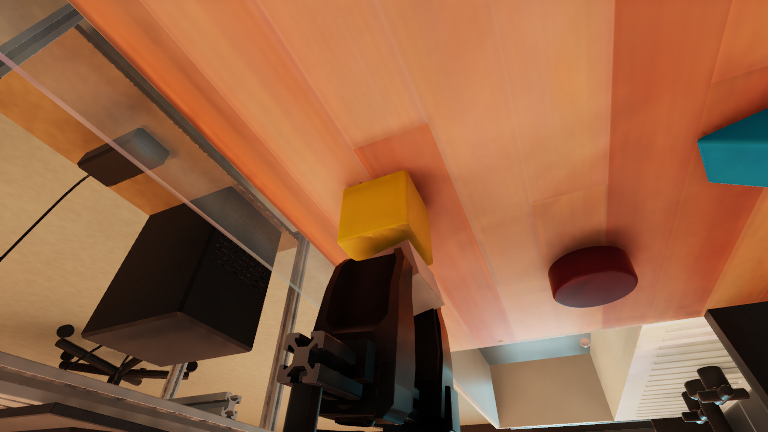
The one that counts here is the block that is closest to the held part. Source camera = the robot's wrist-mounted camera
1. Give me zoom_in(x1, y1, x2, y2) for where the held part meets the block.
zoom_in(300, 170, 500, 370)
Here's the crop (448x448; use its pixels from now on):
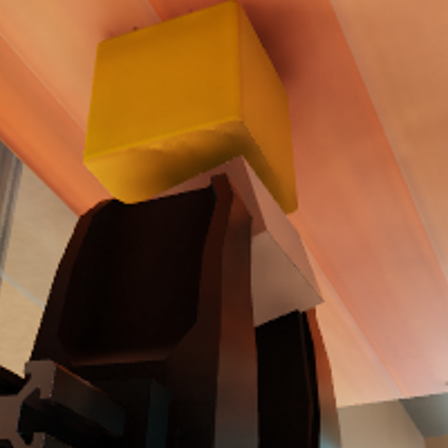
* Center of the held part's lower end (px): [196, 230]
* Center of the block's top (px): [193, 189]
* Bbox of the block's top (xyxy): [77, 118, 301, 246]
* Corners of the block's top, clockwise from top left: [77, 162], [242, 118], [301, 214], [154, 246]
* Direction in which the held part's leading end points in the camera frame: [-0.22, -0.72, 0.66]
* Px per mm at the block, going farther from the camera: 3.2
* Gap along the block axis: 7 mm
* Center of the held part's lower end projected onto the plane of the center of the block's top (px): [197, 199]
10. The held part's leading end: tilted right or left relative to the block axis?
Left
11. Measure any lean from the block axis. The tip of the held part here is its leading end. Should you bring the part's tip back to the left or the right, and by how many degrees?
The right, 13°
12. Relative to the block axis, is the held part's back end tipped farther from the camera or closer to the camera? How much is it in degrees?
Closer, 2°
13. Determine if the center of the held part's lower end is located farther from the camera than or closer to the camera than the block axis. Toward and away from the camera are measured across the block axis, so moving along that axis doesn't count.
Farther
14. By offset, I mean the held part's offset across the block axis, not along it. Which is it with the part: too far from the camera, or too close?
Too far from the camera, 3 mm.
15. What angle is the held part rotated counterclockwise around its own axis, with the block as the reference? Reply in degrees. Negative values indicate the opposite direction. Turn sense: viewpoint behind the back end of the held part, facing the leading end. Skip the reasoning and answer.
1
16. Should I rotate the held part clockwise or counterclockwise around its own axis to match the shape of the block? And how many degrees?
Clockwise, 1°
